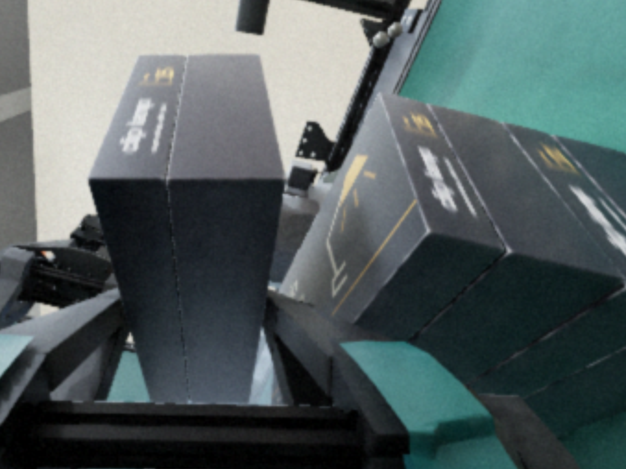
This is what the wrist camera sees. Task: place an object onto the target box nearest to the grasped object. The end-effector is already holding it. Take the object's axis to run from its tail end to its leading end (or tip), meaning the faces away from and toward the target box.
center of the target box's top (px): [317, 275]
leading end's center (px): [254, 248]
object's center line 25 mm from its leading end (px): [200, 247]
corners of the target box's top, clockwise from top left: [379, 90], [426, 230], [268, 424], [277, 291]
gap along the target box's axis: 32.2 mm
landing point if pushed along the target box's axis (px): [321, 265]
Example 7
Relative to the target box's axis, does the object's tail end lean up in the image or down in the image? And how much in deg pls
14° down
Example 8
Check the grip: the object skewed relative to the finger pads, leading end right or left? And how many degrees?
89° right
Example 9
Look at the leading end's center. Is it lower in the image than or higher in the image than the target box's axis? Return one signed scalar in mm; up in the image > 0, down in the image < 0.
+4.9
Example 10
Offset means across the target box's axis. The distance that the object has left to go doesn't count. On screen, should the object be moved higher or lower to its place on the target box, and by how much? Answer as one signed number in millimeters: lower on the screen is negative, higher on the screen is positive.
-4.9 mm
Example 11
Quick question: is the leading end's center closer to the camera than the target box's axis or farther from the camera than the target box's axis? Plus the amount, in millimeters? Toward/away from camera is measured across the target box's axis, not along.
Unclear from this view: probably between 9.0 mm closer and 4.0 mm farther. I'd look again from closer, or from another side.
